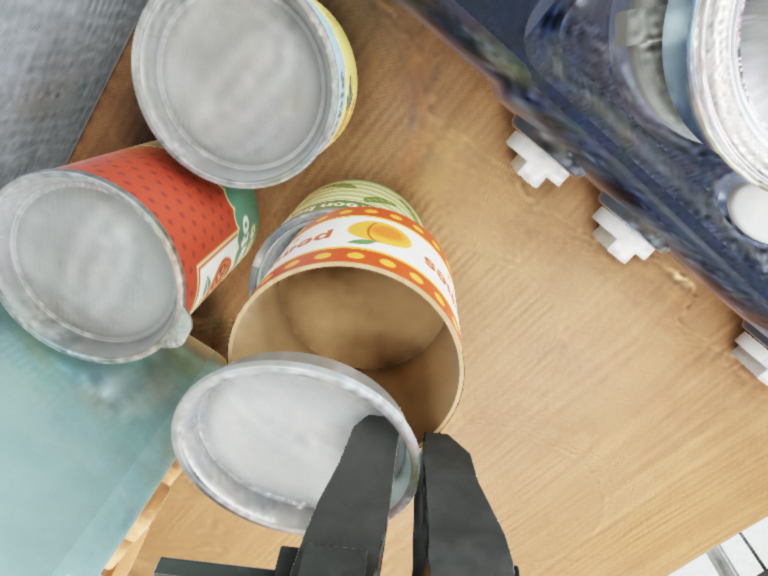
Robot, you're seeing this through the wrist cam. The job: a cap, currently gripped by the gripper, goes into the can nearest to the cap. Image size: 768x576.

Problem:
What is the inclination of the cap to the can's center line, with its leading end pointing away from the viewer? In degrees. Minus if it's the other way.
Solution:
-9
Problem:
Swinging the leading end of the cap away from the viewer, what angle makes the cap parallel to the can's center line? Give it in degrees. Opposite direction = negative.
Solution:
9
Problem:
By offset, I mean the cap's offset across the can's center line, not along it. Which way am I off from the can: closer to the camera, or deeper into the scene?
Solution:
Deeper into the scene.
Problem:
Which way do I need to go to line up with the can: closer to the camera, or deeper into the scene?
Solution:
Closer to the camera.
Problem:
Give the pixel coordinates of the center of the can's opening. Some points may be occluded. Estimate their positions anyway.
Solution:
(344, 372)
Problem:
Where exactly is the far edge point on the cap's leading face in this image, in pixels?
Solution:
(285, 498)
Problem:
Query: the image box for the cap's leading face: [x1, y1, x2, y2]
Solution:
[196, 350, 411, 502]
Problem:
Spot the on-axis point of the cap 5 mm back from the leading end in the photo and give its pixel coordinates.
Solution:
(298, 449)
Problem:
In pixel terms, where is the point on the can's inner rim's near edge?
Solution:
(375, 270)
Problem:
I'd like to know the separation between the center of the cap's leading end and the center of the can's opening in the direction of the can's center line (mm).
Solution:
6.4
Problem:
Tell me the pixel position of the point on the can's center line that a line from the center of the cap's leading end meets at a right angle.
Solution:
(341, 385)
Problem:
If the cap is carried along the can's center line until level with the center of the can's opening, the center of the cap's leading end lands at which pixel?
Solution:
(307, 420)
